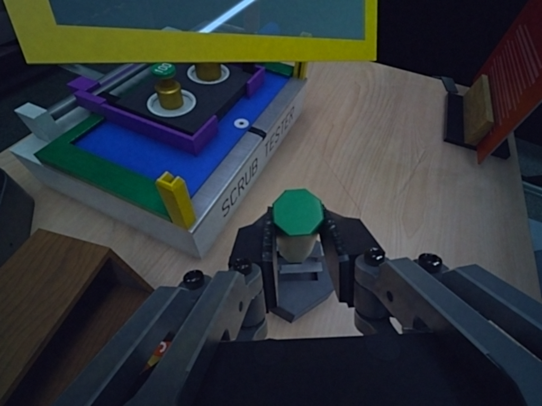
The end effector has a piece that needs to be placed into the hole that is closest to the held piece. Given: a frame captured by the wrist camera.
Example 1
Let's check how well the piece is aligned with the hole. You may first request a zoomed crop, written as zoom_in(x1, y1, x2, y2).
zoom_in(100, 60, 390, 350)
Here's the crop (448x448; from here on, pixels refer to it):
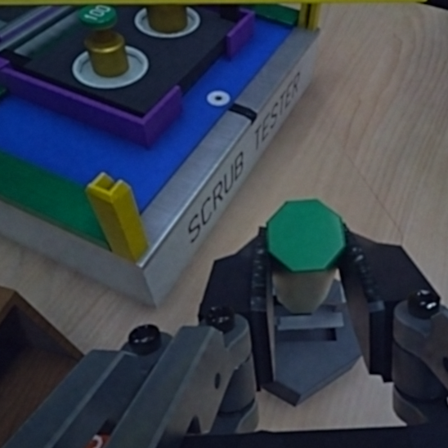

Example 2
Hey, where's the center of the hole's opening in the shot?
[295, 318]

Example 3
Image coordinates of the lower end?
[301, 305]

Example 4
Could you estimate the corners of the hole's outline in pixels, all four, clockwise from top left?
[256, 296], [330, 296], [337, 341], [257, 341]

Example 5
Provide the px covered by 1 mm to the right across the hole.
1.8

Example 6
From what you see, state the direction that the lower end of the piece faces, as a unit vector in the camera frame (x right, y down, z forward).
[0.07, 0.36, 0.93]

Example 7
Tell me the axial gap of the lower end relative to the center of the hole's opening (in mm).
17

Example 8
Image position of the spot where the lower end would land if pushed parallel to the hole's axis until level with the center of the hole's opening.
[296, 319]

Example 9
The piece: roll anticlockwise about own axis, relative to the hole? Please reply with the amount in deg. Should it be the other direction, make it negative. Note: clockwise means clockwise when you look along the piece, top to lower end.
0.9

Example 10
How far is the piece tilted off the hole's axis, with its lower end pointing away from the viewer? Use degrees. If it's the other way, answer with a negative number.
16.9

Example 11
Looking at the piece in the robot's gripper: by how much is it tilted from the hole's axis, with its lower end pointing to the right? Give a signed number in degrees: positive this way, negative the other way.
2.1

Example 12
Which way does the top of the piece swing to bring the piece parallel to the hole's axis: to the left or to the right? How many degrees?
2.1° right

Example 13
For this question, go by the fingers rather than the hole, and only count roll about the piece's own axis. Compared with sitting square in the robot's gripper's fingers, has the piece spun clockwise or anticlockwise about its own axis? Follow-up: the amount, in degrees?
0.6° clockwise

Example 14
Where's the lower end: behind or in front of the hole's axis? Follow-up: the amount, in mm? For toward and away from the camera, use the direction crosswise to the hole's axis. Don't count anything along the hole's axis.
0 mm

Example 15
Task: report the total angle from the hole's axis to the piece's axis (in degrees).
17.0
